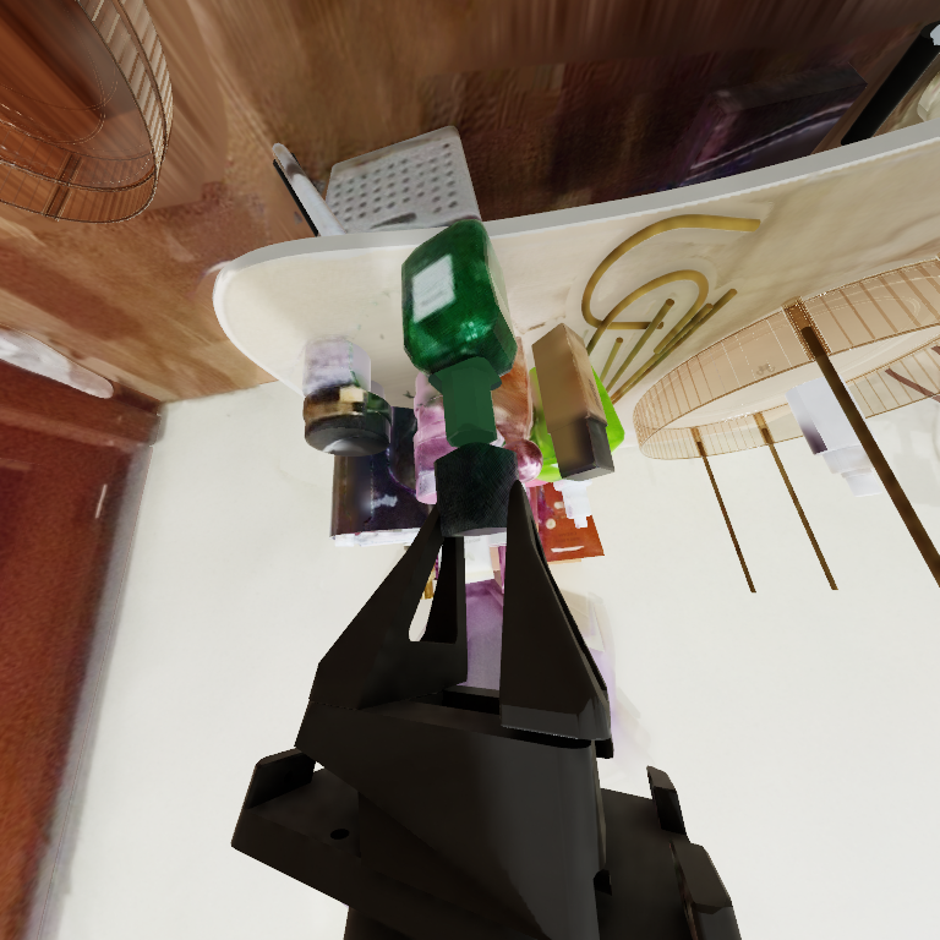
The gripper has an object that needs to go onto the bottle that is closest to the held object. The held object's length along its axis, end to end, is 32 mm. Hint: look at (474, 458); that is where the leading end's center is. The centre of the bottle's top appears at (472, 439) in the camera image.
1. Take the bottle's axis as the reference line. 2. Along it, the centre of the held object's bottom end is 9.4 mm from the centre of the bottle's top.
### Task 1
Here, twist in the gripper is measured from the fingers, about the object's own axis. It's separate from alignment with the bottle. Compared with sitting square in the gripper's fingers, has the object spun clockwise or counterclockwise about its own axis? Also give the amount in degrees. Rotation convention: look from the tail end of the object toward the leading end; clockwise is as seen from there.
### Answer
27° counterclockwise
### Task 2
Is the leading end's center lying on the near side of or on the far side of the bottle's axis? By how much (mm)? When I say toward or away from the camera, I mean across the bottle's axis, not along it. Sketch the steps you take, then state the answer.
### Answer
Leading end at (474, 458), bottle at (472, 439)
Gap along the axis ≈ 9.4 mm
Pushed straight on, it lands at (472, 439)
Its miss has a component of 0.1 px to the near side
Scale that way ≈ 0.87 px/mm
Offset = 0.1 / 0.87 = 0.1 mm
Answer: 0.1 mm to the near side
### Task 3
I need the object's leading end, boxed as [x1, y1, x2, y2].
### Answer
[428, 439, 522, 472]
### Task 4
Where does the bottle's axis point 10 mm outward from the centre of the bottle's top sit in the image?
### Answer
(474, 460)
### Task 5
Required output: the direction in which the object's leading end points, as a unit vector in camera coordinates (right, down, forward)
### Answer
[-0.09, -0.95, 0.30]
